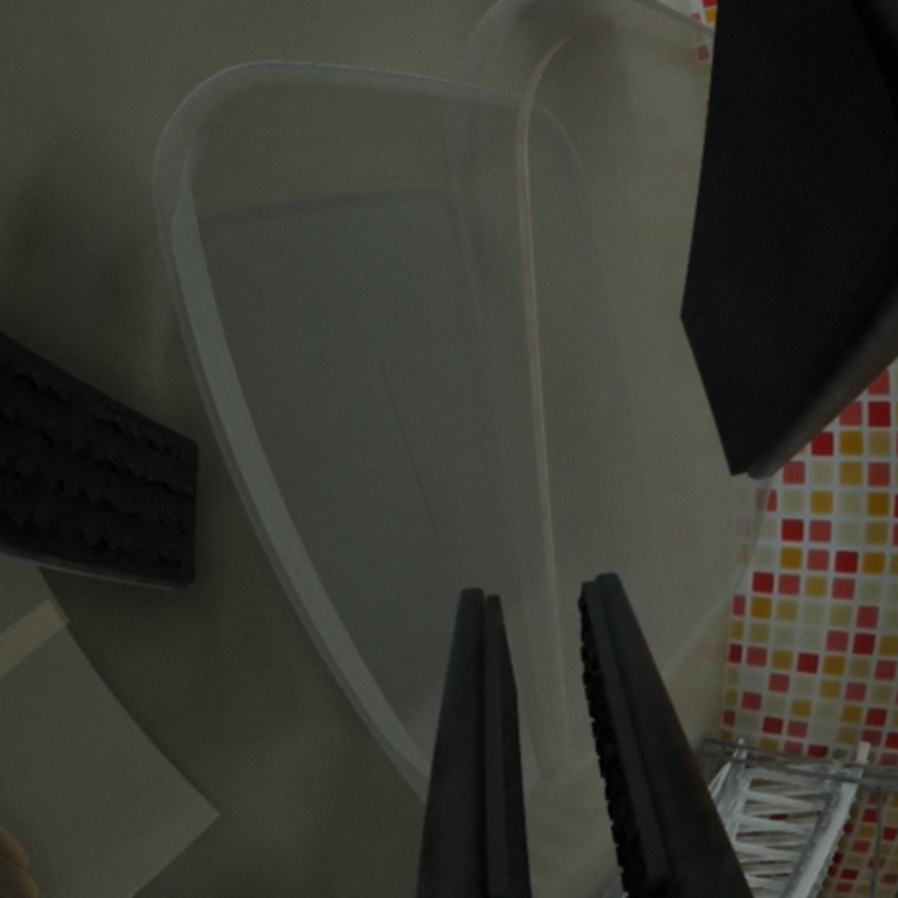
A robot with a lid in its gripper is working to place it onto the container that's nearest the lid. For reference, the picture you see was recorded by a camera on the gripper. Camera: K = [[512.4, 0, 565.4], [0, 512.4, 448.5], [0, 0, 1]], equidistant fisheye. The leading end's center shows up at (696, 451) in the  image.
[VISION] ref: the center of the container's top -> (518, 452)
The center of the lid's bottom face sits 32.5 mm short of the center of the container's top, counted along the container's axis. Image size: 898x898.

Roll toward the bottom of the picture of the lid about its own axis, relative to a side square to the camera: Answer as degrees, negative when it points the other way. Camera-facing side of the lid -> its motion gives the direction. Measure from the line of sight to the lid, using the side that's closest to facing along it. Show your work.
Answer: Across its leading end, its midline runs from (663, 669) to (713, 38)
Square to the camera, that would run from (569, 755) to (790, 136)
So it's rolled about 34° toward the bottom of the picture
=> 34

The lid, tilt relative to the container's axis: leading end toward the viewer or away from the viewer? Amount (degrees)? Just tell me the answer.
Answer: away, 3°

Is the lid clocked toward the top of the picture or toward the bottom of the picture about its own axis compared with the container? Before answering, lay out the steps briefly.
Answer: Across its leading end, its midline runs from (663, 669) to (713, 38)
Matched to the container, that would run from (655, 679) to (724, 44)
So it's rolled about 3° toward the bottom of the picture
=> down

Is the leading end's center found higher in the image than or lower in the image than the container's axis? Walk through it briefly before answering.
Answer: Leading end at (696, 451), container at (518, 452)
Gap along the axis ≈ 32.5 mm
Pushed straight on, it lands at (573, 450)
Its miss has a component of 2.6 px toward the top of the picture
Scale that way ≈ 4.24 px/mm
Offset = 2.6 / 4.24 = 0.6 mm
=> higher

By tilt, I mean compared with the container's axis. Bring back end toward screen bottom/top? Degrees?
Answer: Toward screen top, 18°

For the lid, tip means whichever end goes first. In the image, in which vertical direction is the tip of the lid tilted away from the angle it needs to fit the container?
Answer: Up

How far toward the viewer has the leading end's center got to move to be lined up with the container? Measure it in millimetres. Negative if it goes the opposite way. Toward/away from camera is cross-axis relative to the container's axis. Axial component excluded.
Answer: 22.4

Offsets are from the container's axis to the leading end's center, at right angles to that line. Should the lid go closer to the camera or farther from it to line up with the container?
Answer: Closer
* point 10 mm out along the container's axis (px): (556, 452)
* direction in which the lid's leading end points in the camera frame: [-0.76, -0.31, 0.56]
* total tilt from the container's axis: 18°
